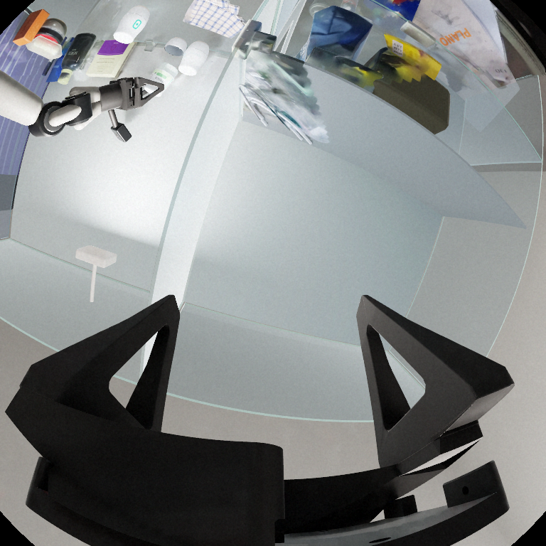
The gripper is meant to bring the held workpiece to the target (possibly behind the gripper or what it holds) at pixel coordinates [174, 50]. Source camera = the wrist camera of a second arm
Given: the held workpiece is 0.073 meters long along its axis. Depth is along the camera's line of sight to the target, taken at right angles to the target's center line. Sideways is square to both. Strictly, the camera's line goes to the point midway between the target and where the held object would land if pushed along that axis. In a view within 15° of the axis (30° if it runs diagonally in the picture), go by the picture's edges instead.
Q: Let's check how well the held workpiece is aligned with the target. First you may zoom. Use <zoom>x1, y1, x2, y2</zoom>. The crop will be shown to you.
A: <zoom>130, 10, 230, 110</zoom>
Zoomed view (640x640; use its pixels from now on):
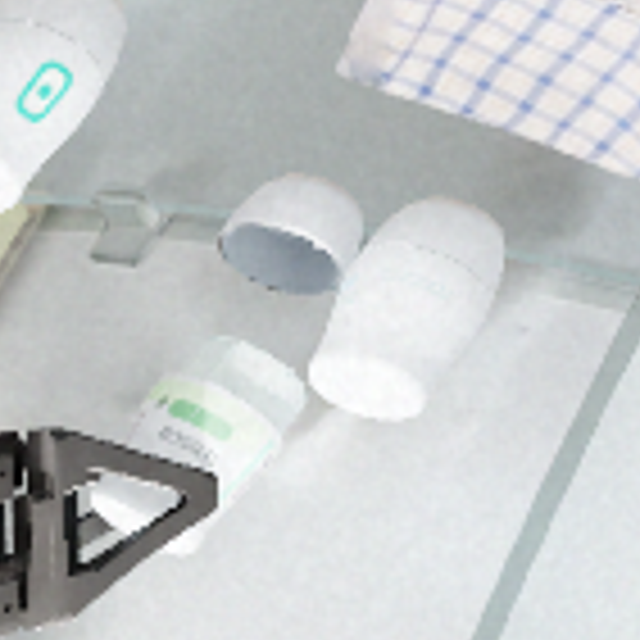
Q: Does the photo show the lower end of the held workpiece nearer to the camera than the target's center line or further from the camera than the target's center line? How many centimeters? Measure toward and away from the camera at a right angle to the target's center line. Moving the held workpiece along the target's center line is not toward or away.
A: Unclear from this view: somewhere between 1.80 cm nearer and 0.30 cm nearer. I'd look again from closer, or from another side.
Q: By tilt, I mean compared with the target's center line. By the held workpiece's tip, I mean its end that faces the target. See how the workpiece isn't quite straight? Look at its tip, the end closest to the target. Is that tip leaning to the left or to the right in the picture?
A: Right
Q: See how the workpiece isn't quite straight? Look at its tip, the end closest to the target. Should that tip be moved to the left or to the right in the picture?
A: Left
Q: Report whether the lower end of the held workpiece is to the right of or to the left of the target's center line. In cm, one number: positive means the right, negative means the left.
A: +1.29
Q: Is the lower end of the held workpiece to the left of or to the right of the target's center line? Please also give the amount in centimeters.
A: right, 1.29 cm
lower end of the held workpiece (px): (256, 370)
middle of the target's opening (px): (280, 259)
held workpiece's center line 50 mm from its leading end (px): (175, 475)
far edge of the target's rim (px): (266, 285)
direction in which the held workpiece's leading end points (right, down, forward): [0.51, -0.84, -0.16]
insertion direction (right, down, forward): [0.32, -0.92, -0.20]
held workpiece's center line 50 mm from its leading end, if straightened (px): (199, 482)
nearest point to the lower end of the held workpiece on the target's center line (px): (220, 367)
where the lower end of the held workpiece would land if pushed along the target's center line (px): (317, 261)
